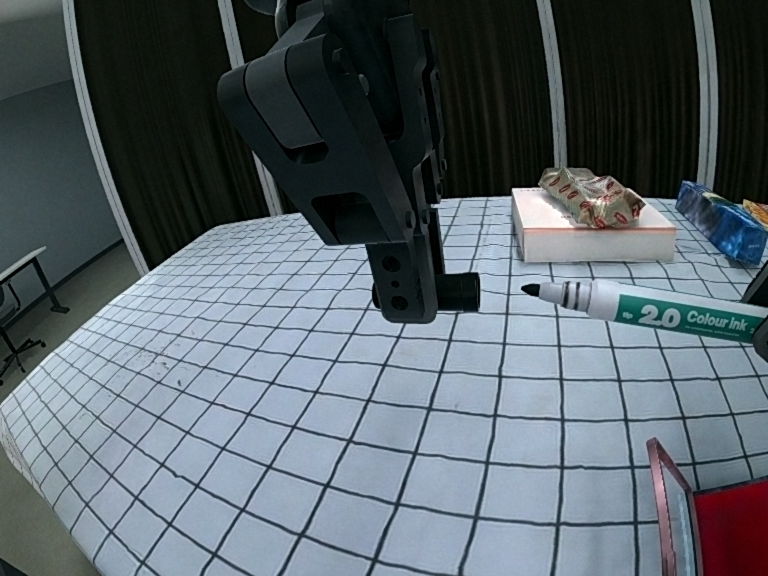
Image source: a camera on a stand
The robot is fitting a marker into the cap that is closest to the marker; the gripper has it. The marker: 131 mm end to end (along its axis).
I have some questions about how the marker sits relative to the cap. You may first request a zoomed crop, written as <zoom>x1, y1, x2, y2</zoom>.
<zoom>440, 230, 610, 400</zoom>
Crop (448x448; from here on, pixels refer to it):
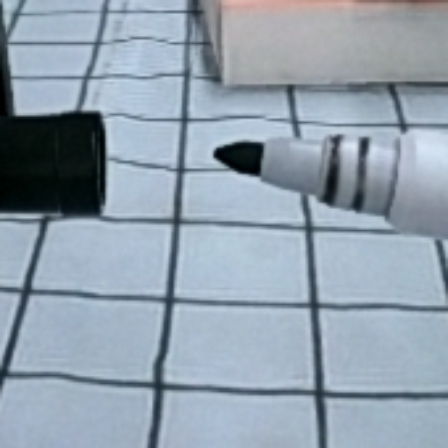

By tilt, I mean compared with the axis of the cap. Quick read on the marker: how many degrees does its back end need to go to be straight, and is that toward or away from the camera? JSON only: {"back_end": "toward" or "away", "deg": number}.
{"back_end": "away", "deg": 7}

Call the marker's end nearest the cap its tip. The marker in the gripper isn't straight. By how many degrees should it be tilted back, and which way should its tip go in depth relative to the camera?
7°, tip toward the camera

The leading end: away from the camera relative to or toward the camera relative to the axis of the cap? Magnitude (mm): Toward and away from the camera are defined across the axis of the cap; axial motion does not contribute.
Can't tell exactly from this view: probably between 7 mm toward and 14 mm away. A closer look or another angle would help.

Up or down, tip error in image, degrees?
Up 9°

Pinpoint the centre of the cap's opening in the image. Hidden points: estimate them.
[103, 164]

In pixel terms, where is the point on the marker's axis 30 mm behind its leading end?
[397, 179]

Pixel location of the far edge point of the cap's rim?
[106, 163]

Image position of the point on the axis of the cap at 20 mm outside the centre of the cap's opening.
[233, 162]

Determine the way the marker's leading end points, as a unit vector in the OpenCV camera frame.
[-0.88, -0.14, 0.46]

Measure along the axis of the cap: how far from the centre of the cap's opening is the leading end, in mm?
17 mm

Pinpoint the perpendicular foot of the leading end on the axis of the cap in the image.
[216, 162]

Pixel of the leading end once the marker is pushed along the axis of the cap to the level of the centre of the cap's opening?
[107, 154]

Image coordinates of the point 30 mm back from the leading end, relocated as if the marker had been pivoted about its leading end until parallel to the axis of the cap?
[394, 150]
